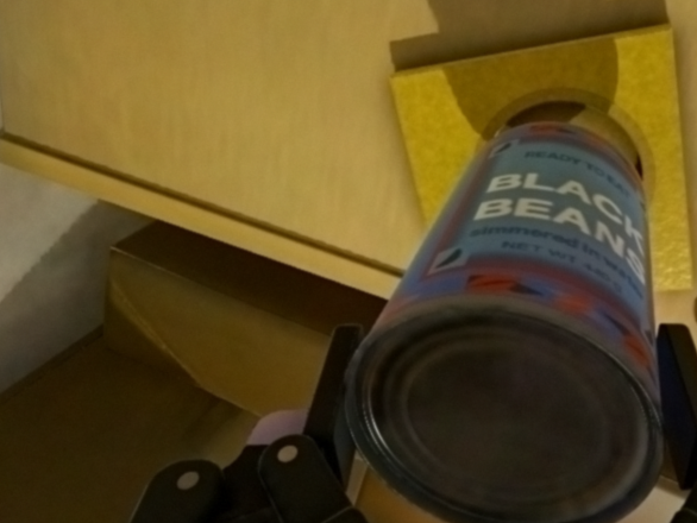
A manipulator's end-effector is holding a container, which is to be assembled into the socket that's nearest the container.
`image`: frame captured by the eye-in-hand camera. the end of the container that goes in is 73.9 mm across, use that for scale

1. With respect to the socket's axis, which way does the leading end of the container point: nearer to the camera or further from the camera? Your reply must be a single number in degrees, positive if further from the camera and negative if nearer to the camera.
-5
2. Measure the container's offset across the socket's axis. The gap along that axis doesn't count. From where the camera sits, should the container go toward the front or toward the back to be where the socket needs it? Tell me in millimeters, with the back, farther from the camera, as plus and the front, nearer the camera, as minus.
+4 mm
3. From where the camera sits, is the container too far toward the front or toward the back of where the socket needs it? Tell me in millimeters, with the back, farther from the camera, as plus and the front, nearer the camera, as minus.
-4 mm
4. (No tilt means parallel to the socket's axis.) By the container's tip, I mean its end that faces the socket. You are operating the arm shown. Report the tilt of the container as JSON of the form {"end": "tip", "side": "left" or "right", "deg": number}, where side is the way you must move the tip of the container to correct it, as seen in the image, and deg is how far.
{"end": "tip", "side": "right", "deg": 2}
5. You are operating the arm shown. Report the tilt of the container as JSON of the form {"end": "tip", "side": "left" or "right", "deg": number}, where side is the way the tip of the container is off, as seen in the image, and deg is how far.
{"end": "tip", "side": "left", "deg": 2}
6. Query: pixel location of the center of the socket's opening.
(561, 179)
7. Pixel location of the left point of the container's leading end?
(460, 184)
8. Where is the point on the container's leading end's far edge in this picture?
(526, 284)
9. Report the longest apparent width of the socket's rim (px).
159
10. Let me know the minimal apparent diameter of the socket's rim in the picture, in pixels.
150
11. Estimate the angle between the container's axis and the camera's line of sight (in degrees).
28
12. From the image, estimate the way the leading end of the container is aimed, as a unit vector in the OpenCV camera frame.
[0.19, -0.47, 0.86]
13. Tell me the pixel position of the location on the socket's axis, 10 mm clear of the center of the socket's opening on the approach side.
(558, 187)
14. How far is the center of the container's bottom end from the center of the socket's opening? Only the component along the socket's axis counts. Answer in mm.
50 mm
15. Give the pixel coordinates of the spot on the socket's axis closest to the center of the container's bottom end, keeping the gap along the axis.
(547, 221)
